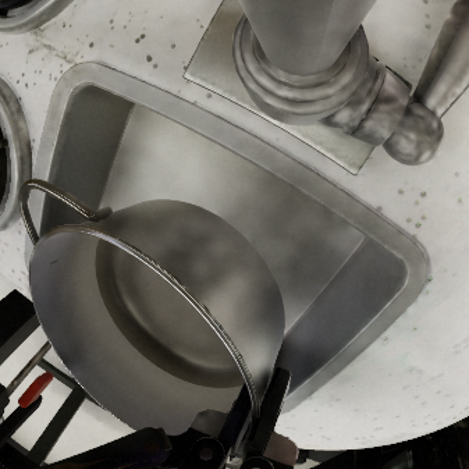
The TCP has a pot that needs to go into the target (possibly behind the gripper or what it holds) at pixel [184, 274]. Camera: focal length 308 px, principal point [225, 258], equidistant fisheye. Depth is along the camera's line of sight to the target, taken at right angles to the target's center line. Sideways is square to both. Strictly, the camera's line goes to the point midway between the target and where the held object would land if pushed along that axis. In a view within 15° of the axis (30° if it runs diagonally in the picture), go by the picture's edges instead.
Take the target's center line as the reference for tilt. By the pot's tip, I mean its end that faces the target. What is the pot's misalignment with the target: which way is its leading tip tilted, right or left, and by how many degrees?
Right, 10 degrees

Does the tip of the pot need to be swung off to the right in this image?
No.

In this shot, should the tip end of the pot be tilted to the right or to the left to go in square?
It should be tilted to the left.

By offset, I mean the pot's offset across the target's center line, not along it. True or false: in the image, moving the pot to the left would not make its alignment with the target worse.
True

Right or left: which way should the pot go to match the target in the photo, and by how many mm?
Left, 8.4 mm
